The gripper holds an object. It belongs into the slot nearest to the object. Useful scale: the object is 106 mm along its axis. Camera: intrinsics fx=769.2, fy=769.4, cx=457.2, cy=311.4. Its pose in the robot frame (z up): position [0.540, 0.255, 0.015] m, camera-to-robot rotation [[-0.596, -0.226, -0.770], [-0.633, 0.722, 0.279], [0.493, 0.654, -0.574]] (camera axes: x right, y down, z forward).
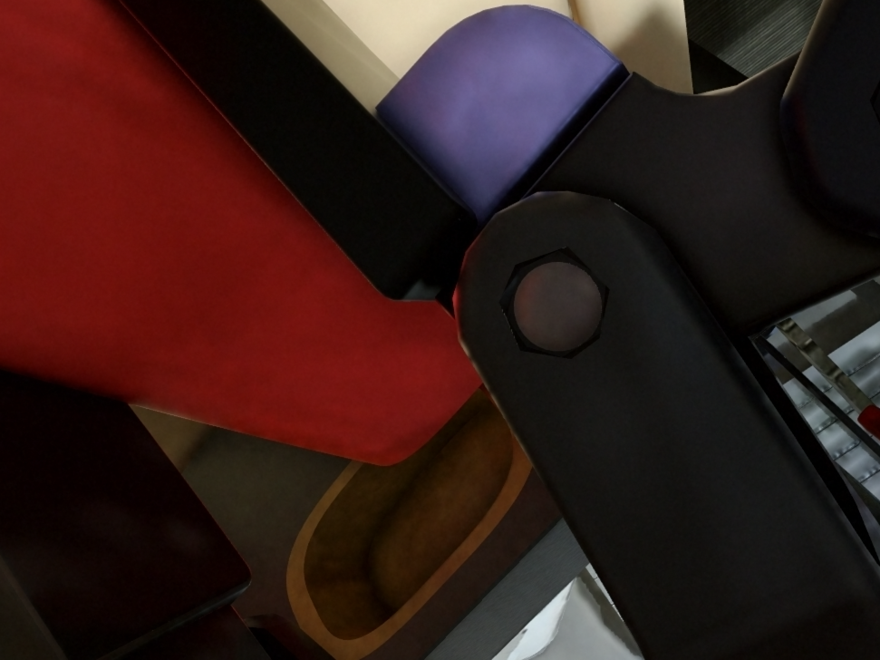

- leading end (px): (451, 338)
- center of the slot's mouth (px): (400, 511)
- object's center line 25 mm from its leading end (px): (311, 279)
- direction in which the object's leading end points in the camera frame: [0.65, 0.30, 0.70]
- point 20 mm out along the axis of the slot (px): (294, 507)
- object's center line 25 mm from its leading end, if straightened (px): (320, 294)
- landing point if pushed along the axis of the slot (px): (466, 343)
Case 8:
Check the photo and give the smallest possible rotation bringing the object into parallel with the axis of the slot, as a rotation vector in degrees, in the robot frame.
[0, -7, 0]
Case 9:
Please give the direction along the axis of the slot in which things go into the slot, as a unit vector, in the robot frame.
[-1.00, 0.00, 0.00]
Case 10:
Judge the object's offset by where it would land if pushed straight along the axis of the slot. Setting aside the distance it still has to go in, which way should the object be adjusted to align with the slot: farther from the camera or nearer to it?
Farther
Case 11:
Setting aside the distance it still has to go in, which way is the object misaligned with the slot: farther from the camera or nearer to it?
Nearer
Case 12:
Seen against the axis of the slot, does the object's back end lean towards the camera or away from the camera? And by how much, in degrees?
5 degrees away
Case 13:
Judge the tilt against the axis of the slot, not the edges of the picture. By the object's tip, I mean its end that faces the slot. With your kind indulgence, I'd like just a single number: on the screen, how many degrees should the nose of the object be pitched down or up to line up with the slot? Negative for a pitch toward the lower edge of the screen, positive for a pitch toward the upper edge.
+4°
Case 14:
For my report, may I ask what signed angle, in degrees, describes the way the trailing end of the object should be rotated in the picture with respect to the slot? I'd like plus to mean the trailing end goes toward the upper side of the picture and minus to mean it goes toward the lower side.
-4°
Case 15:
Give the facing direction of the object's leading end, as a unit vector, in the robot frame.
[-0.99, 0.00, 0.12]
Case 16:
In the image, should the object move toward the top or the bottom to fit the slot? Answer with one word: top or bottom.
bottom
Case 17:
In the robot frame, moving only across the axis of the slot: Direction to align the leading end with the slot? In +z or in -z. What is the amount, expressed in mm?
11.0 mm +z
